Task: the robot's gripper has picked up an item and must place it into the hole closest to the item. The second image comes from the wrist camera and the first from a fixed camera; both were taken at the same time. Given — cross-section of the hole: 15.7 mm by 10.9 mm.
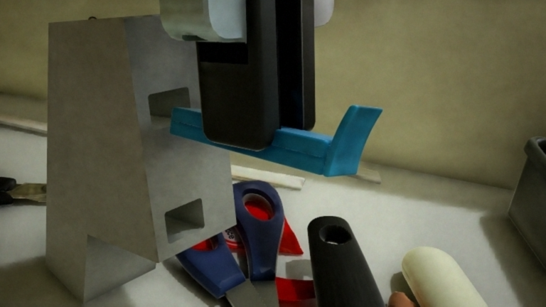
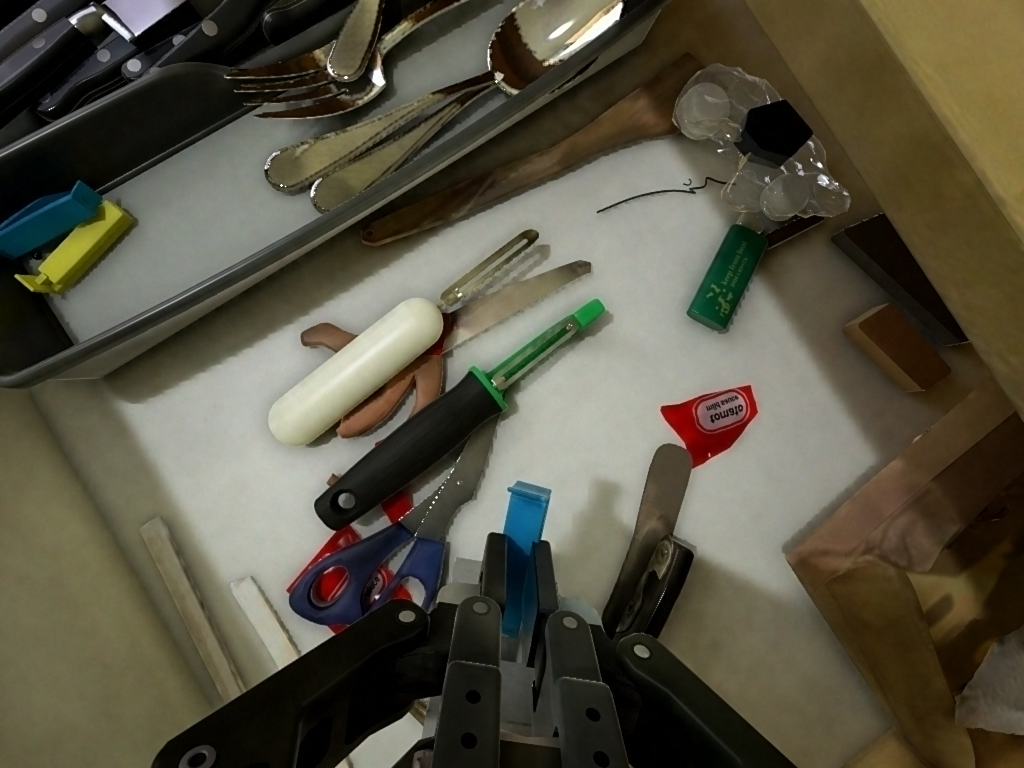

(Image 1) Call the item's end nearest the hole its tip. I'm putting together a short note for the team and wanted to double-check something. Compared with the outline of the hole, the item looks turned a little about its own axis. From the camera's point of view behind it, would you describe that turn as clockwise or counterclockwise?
Clockwise
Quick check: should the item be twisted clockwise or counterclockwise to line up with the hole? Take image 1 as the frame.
counterclockwise
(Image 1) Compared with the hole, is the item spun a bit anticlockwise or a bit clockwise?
clockwise
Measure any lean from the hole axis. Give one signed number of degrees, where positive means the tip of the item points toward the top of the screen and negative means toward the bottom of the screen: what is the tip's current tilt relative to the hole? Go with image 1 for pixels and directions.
4
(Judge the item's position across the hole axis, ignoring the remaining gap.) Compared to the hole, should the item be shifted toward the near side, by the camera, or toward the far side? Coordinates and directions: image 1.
Toward the near side, 1.4 mm.
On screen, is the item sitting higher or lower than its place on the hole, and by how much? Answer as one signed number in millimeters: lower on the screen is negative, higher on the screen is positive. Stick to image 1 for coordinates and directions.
-3.4 mm
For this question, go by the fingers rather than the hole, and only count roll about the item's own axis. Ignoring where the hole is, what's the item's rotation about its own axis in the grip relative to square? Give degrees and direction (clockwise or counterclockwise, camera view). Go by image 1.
14° clockwise
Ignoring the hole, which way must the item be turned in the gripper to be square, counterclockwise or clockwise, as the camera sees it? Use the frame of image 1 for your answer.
It must be turned counterclockwise in the gripper.
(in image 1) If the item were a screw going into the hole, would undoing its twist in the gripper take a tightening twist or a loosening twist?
It would take a loosening twist of 14 degrees.
